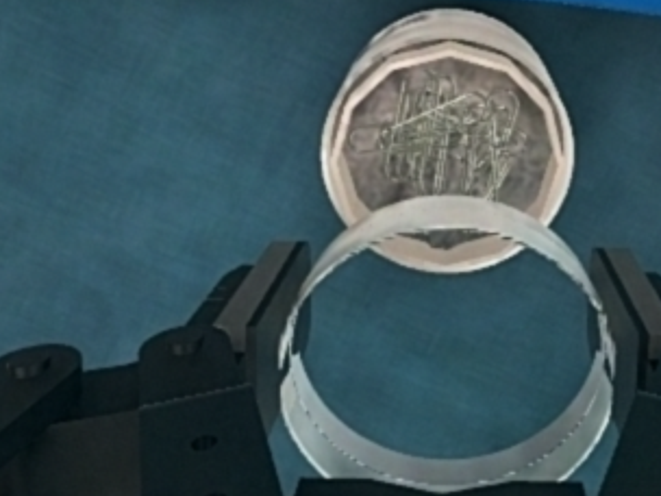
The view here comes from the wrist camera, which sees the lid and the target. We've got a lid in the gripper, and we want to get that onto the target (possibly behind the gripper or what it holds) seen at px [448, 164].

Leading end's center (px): (448, 334)
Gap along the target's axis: 26.7 mm
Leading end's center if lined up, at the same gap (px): (447, 217)

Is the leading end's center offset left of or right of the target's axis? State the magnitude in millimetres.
Right, 0.2 mm
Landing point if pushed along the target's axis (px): (448, 264)

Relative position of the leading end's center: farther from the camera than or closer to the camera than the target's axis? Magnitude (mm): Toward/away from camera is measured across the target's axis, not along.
Farther, 23.6 mm

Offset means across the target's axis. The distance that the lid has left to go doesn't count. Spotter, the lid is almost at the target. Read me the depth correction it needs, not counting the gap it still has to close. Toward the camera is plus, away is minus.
+23.6 mm
